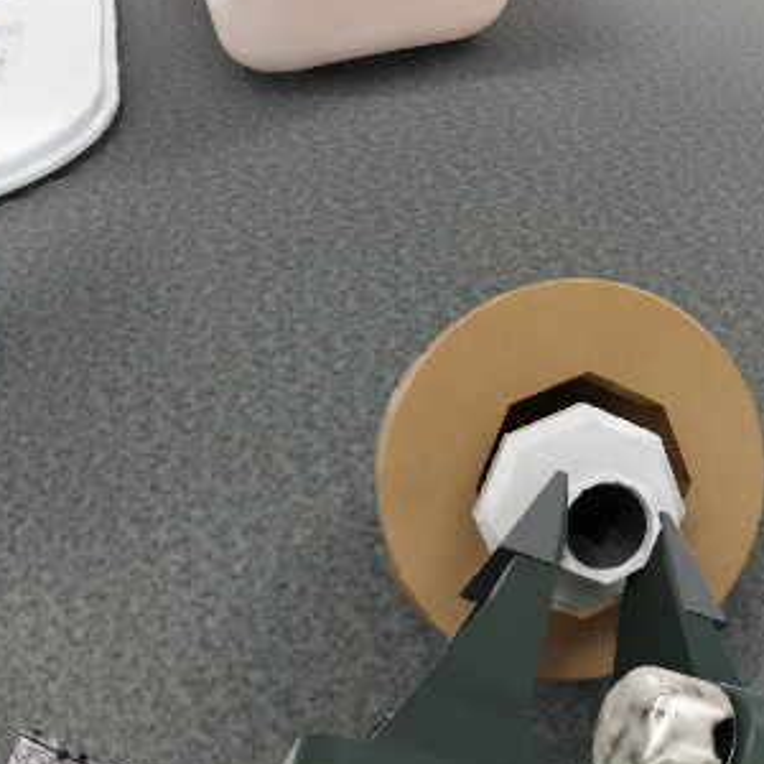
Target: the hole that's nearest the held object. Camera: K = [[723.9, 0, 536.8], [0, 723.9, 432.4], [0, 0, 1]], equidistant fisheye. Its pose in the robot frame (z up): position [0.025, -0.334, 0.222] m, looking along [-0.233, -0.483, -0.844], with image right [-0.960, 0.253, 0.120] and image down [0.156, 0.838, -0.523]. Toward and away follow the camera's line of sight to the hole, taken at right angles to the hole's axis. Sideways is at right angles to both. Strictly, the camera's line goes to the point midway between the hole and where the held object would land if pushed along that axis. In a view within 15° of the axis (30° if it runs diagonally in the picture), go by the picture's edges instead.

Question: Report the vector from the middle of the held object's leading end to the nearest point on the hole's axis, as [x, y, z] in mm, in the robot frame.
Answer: [-4.5, -3.7, 2.6]
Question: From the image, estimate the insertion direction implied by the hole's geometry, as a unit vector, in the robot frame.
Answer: [0.00, -0.57, -0.82]
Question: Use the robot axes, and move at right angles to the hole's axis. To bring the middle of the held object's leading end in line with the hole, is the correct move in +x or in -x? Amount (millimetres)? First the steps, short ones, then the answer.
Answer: Move down in the image ≈ -6.2 mm, along [0.53, 0.70, -0.48]
Move away from the camera ≈ 1.4 mm, along [-0.85, 0.44, -0.30]
x: -6.2 × 0.53 + 1.4 × -0.85 = -4.5 mm
So: 4.5 mm -x
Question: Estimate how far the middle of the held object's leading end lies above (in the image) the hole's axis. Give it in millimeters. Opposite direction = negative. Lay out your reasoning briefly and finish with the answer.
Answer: Leading end at (577, 509), hole at (588, 485)
Gap along the axis ≈ 3.3 mm
Pushed straight in, it lands at (573, 507)
Its miss has a component of 26.2 px down in the image
Scale that way ≈ 4.19 px/mm
Offset = 26.2 / 4.19 = 6.3 mm
So: -6.3
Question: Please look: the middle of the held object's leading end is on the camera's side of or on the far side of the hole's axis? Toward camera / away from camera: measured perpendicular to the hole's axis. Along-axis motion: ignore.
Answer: Camera's side
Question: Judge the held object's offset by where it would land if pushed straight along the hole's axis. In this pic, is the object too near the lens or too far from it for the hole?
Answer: Too near
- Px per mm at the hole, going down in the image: 4.2
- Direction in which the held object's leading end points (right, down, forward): [-0.22, -0.07, 0.97]
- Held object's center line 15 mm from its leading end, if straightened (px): (598, 519)
